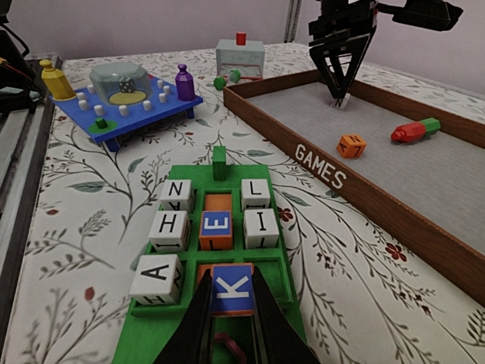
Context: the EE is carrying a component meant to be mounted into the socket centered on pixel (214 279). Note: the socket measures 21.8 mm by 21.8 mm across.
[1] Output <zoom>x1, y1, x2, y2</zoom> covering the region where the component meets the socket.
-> <zoom>180, 214, 330, 364</zoom>
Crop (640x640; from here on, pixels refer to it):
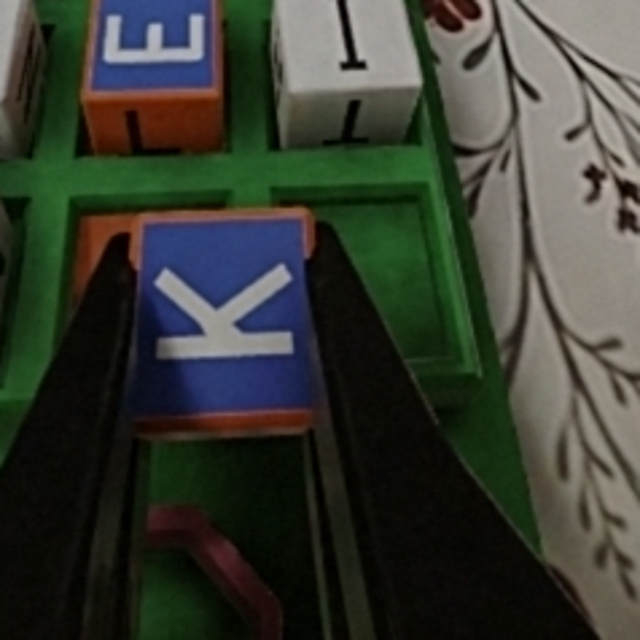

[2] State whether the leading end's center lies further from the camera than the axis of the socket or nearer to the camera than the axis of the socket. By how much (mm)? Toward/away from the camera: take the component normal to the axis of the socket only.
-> 11.2 mm nearer

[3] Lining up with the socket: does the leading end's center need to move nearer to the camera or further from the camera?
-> Further

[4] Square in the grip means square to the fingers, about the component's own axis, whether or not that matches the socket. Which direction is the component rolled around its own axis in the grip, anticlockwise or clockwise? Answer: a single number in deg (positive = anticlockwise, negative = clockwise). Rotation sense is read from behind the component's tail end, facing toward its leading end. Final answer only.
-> 0

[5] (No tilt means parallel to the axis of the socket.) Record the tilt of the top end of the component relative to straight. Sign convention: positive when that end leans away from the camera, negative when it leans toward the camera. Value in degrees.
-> -7°
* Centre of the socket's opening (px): [148, 278]
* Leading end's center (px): [223, 338]
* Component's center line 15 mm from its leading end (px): [224, 318]
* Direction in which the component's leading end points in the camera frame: [-0.04, 0.60, 0.80]
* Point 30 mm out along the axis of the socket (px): [131, 186]
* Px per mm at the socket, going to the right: 7.4
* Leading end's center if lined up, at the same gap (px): [144, 255]
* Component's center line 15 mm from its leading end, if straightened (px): [224, 298]
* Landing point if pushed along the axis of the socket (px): [223, 357]
